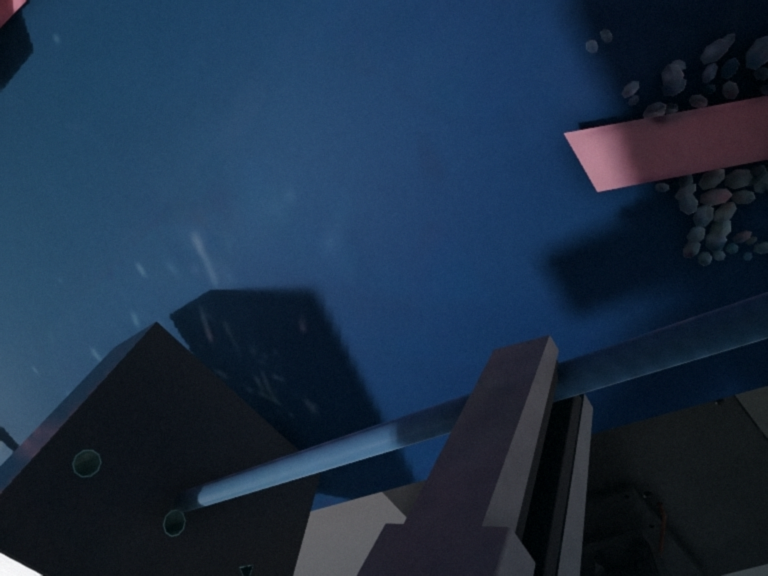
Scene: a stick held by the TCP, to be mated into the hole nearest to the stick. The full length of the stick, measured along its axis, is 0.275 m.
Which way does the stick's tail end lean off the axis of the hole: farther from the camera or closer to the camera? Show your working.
Leading end at (183, 501)
50 mm back along its center line: (276, 472)
If it were straight, that would be at (285, 467)
The difference has a component of 9.6 px closer to the camera
At about 2.36 px/mm, that's 9.6 / 2.36 = 4.1 mm
Its tail end leans asin(4.1 / 50) = 5° that way, so its leading end points farther from the camera
Answer: closer

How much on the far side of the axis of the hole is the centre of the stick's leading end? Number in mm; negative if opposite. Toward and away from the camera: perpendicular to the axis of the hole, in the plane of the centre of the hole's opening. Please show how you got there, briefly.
Leading end at (183, 501), hole at (174, 522)
Gap along the axis ≈ 2.7 mm
Pushed straight in, it lands at (178, 503)
Its miss has a component of 6.5 px farther from the camera
Scale that way ≈ 2.66 px/mm
Offset = 6.5 / 2.66 = 2.4 mm
Answer: 2.4

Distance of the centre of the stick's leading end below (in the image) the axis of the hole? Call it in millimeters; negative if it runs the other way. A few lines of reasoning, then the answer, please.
Leading end at (183, 501), hole at (174, 522)
Gap along the axis ≈ 2.7 mm
Pushed straight in, it lands at (178, 503)
Its miss has a component of 17.7 px up in the image
Scale that way ≈ 3.03 px/mm
Offset = 17.7 / 3.03 = 5.8 mm
Answer: -5.8

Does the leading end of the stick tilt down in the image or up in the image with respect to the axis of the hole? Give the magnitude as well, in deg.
up, 1°
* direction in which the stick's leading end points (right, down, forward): [-0.78, 0.41, 0.47]
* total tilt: 5°
